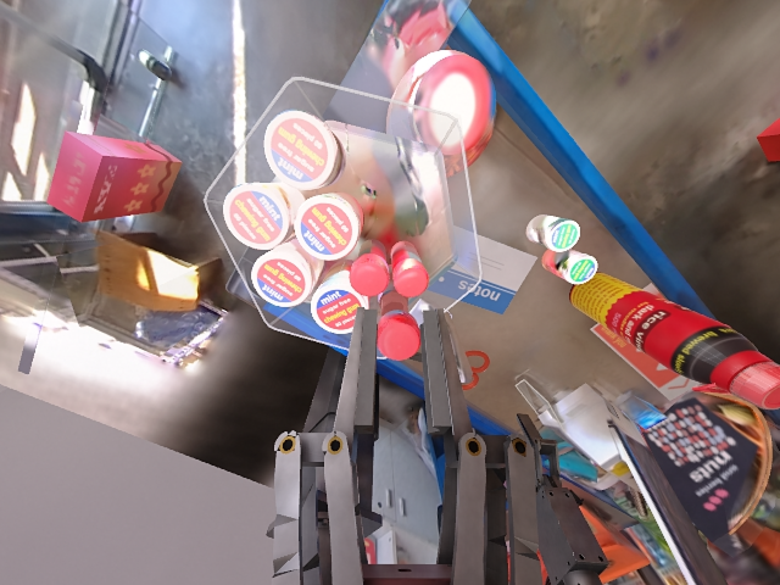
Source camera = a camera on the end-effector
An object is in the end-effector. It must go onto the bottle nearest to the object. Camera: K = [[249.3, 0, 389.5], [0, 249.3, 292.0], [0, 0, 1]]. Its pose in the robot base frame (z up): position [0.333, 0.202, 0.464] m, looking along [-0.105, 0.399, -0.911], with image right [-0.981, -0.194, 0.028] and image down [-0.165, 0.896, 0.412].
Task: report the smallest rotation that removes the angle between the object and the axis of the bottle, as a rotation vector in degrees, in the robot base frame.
[-10, -3, 0]
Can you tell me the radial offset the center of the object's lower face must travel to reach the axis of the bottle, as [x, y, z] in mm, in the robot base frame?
[-1.1, 7.5, 0.0]
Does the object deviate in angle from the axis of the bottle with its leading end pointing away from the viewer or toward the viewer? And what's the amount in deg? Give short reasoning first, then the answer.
If it were straight, the object would be seen about 33° from end-on
It's seen about 22° from end-on
Its back end leans 33 - 22 = 11° toward the viewer, so its leading end points away from the viewer
=> away, 11°
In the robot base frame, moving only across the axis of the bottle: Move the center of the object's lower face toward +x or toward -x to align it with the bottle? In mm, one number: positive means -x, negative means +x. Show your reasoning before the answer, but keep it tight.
Move to the right ≈ -1.1 mm, along [-0.96, -0.28, 0.00]
Move away from the viewer ≈ 7.5 mm, along [-0.28, 0.96, 0.00]
x: -1.1 × -0.96 + 7.5 × -0.28 = -1.0 mm
=> 1.0
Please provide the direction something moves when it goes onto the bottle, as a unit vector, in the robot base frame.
[0.00, 0.00, -1.00]
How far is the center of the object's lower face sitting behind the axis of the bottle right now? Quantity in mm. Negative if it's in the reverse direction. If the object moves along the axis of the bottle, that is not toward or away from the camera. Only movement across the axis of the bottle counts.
-7.5
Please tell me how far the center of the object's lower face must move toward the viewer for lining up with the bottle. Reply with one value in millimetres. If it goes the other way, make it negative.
-7.5
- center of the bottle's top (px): (394, 312)
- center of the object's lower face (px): (397, 329)
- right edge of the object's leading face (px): (418, 327)
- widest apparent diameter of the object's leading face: 41 px
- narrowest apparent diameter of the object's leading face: 38 px
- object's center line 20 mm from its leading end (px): (399, 342)
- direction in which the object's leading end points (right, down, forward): [-0.01, -0.24, 0.97]
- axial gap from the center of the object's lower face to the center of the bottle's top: 38.8 mm
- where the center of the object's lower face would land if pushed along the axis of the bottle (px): (395, 304)
